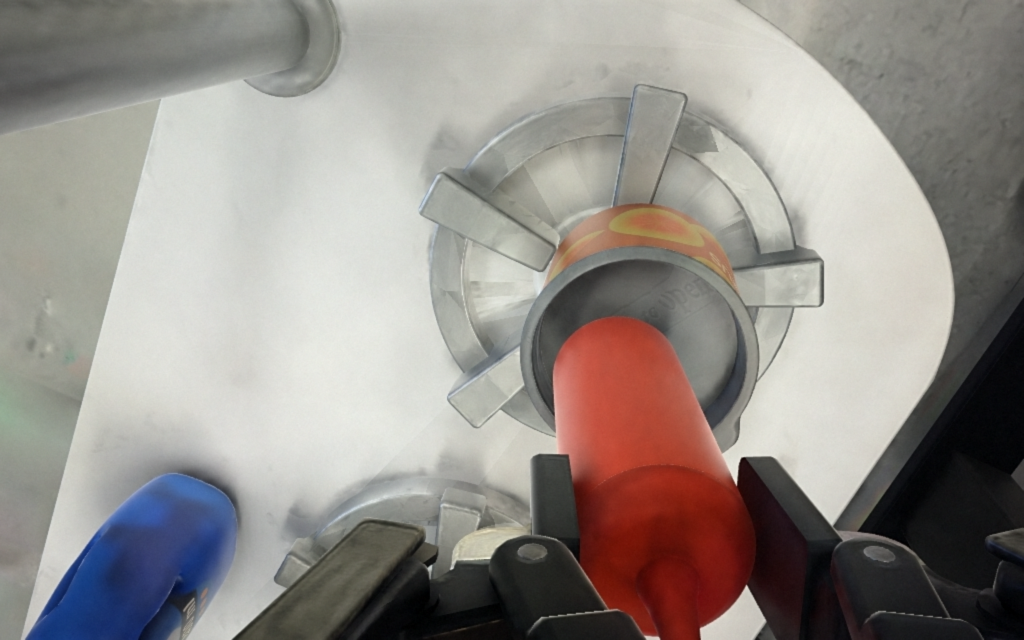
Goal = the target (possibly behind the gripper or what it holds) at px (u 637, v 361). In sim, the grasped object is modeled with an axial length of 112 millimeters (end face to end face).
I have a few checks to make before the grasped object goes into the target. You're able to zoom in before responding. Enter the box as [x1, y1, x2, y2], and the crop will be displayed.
[300, 20, 920, 640]
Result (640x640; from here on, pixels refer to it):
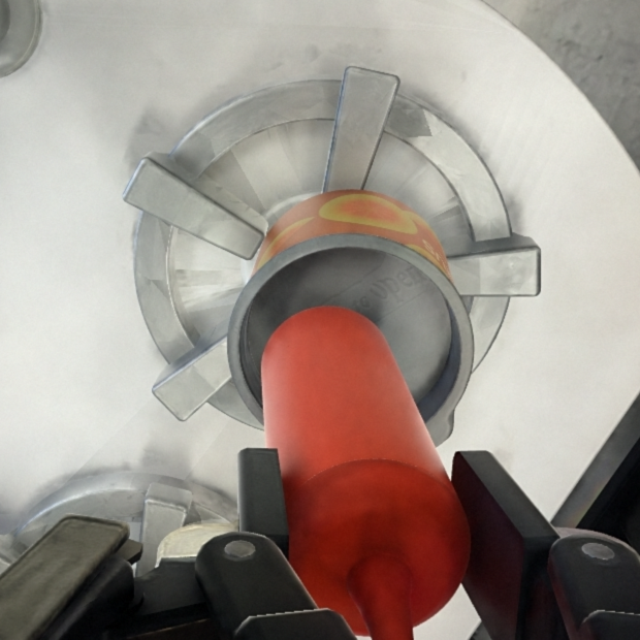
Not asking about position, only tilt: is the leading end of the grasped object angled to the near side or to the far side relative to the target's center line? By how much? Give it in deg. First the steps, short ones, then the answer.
If it were straight, the grasped object would be seen about 24° from end-on
It's seen about 23° from end-on
Its back end leans 24 - 23 = 1° to the near side, so its leading end points to the far side
So: Far side, 1°
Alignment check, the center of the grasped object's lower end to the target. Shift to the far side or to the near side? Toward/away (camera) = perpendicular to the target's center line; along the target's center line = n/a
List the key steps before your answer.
Leading end at (325, 365), target at (348, 352)
Gap along the axis ≈ 6.3 mm
Pushed straight in, it lands at (325, 356)
Its miss has a component of 4.0 px to the far side
Scale that way ≈ 3.41 px/mm
Offset = 4.0 / 3.41 = 1.2 mm
So: Near side
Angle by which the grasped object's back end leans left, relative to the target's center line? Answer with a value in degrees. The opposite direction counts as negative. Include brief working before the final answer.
Leading end at (325, 365)
50 mm back along its center line: (348, 456)
If it were straight, that would be at (323, 460)
The difference has a component of 24.7 px right
At about 4.76 px/mm, that's 24.7 / 4.76 = 5.2 mm
Its back end leans asin(5.2 / 50) = 6° that way, so its leading end points left
So: -6
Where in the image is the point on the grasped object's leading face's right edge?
(390, 363)
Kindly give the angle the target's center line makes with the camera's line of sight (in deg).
23°
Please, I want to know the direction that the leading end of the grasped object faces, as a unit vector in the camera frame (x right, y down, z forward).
[0.02, -0.32, 0.95]
